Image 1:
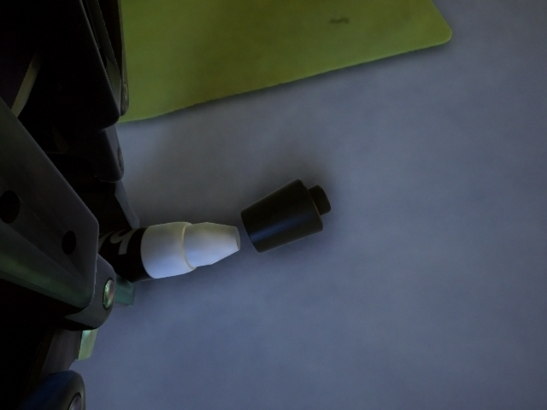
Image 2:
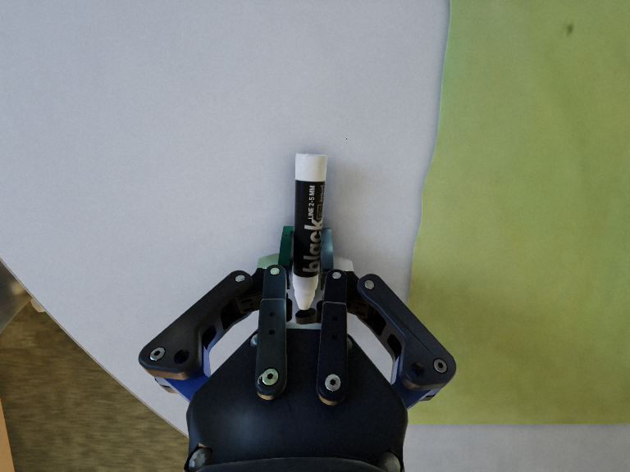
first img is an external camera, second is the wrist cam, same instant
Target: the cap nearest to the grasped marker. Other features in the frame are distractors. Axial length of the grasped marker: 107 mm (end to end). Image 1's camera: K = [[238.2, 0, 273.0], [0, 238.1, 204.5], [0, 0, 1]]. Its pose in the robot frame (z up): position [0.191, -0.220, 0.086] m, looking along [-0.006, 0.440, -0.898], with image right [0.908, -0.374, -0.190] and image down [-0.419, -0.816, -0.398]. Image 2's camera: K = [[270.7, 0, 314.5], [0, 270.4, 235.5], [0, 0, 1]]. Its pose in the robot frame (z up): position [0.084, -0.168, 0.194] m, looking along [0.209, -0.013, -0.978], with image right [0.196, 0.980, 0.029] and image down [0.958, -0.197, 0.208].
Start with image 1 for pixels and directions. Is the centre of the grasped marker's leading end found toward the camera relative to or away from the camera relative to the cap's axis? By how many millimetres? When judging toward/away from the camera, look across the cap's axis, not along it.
0 mm

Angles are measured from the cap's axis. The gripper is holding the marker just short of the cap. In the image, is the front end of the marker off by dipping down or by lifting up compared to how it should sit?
down

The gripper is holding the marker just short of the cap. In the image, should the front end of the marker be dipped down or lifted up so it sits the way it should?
up
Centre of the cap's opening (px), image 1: [250, 231]
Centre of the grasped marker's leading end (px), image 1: [237, 238]
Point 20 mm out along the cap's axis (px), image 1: [198, 256]
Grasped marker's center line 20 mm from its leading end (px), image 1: [180, 247]
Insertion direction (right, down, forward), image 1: [0.91, -0.42, -0.01]
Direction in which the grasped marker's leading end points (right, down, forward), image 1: [0.99, -0.16, -0.02]
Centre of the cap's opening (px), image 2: [305, 313]
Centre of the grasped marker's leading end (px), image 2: [303, 306]
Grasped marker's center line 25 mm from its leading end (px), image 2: [305, 276]
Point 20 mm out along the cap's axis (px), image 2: [299, 288]
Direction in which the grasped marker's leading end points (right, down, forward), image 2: [-0.05, 0.95, 0.31]
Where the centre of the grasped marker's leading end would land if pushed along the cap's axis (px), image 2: [305, 313]
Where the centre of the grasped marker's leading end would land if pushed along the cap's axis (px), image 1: [250, 232]
